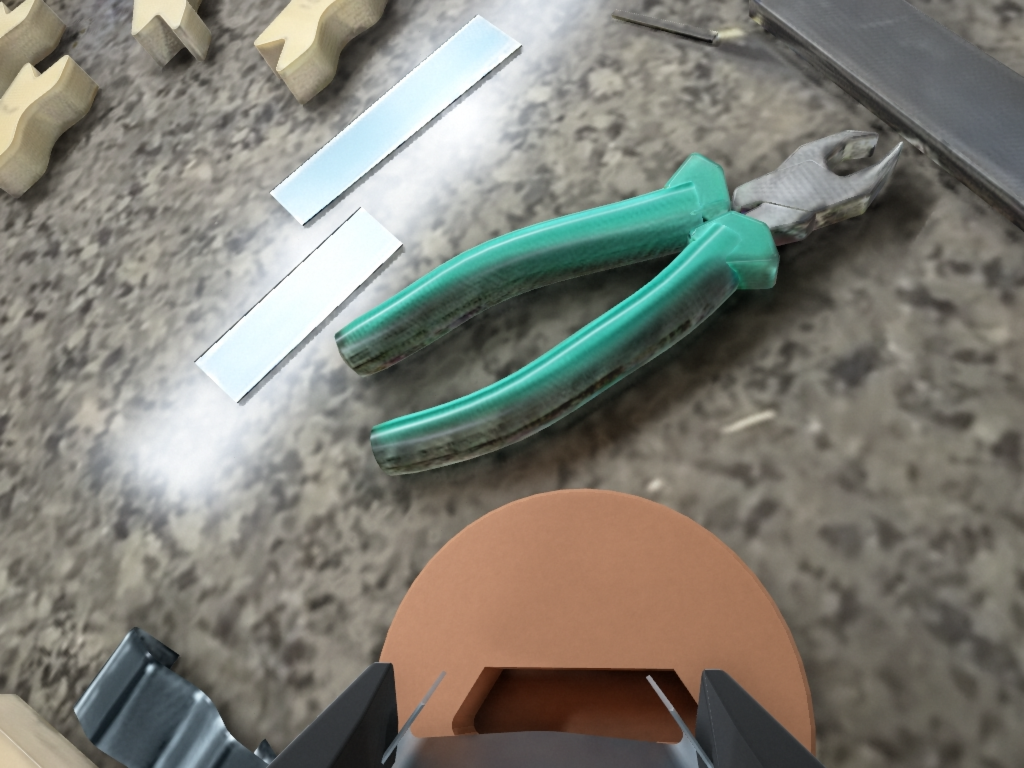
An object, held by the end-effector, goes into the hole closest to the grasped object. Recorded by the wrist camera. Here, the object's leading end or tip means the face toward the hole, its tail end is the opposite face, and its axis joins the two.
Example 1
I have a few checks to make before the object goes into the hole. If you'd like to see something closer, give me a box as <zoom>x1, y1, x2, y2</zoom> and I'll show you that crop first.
<zoom>350, 308, 810, 768</zoom>
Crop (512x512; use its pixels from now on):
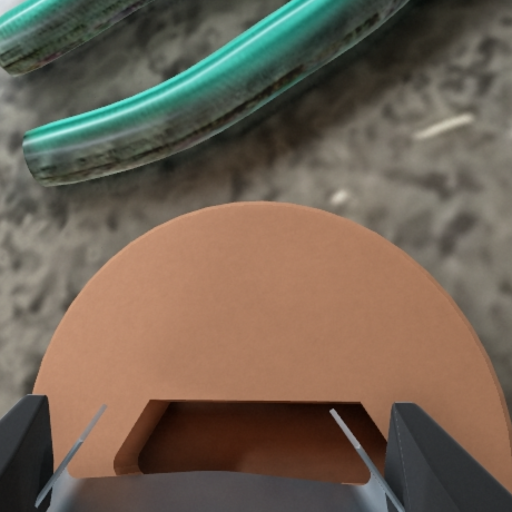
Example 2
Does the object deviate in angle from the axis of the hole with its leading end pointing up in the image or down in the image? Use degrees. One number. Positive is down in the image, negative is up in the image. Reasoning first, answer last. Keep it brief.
Leading end at (217, 446)
20 mm back along its center line: (218, 485)
If it were straight, that would be at (185, 449)
The difference has a component of 35.7 px down in the image
At about 8.79 px/mm, that's 35.7 / 8.79 = 4.1 mm
Its tail end leans asin(4.1 / 20) = 12° that way, so its leading end points up in the image
=> -12
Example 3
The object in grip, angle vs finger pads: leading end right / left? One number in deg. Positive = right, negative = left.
0
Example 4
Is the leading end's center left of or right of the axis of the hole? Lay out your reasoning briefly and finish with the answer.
Leading end at (217, 446), hole at (252, 442)
Gap along the axis ≈ 14.8 mm
Pushed straight in, it lands at (235, 444)
Its miss has a component of 16.9 px left
Scale that way ≈ 5.95 px/mm
Offset = 16.9 / 5.95 = 2.8 mm
=> Left
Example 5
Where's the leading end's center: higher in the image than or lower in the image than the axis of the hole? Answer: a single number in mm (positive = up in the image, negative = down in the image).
-0.4
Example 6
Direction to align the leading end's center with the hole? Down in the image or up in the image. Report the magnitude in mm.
0.4 mm up
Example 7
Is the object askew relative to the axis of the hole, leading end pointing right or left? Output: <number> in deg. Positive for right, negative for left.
-11
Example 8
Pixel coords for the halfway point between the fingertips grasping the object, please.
(218, 435)
